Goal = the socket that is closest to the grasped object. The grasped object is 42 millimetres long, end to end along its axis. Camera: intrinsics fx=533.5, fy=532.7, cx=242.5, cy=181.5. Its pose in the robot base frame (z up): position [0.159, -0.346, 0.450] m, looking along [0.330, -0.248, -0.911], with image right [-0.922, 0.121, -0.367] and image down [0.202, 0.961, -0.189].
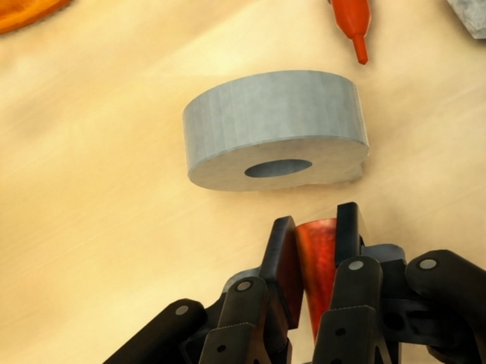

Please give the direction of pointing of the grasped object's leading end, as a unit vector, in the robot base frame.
[0.02, -1.00, -0.01]

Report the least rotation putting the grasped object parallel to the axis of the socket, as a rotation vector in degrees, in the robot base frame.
[0, 0, -1]

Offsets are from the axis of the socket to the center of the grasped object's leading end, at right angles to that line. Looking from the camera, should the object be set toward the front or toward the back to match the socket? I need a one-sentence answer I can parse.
It should be set toward the front.

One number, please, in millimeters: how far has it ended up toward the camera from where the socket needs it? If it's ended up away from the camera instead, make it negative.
-5.4 mm
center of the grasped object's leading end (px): (321, 223)
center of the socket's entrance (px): (278, 168)
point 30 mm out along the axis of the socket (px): (290, 252)
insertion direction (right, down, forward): [-0.12, -0.96, 0.25]
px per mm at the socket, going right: 2.8

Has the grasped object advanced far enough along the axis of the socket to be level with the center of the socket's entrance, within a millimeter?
no
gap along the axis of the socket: 20.8 mm
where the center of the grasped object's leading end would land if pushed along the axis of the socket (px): (312, 167)
